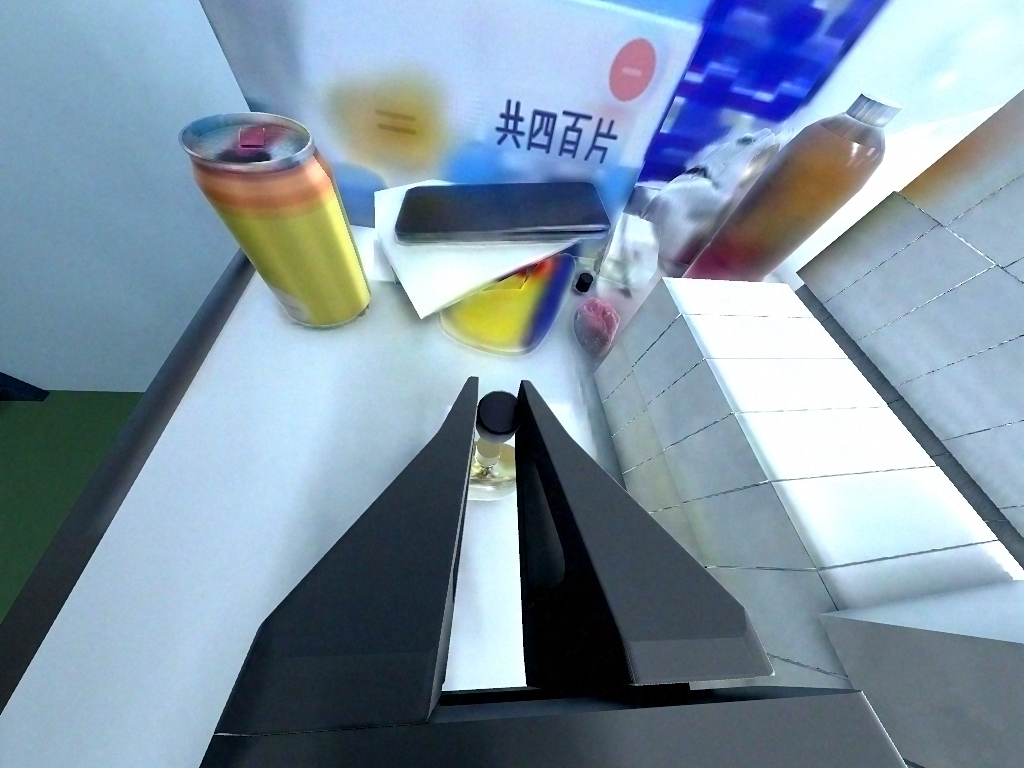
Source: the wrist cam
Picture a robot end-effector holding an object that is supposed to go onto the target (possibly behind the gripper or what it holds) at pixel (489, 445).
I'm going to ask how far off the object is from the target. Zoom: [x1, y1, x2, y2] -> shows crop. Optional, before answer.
[420, 400, 540, 520]
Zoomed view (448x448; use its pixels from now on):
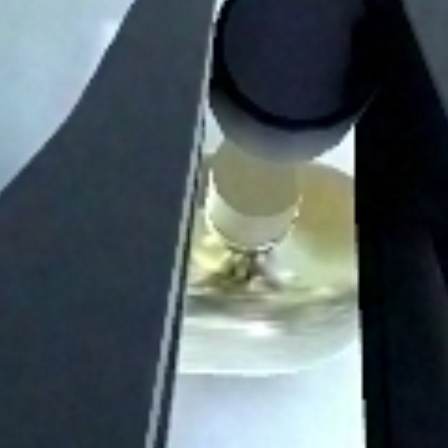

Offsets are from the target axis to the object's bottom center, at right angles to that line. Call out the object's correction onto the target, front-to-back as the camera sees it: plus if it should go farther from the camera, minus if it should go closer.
+2 mm

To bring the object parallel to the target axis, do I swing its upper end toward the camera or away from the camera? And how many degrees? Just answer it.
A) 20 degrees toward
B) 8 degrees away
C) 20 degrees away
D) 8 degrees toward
B
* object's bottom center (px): [285, 85]
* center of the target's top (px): [260, 169]
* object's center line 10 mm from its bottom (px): [296, 56]
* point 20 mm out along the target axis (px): [276, 104]
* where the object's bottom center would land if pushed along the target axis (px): [260, 185]
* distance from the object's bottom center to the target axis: 0.002 m
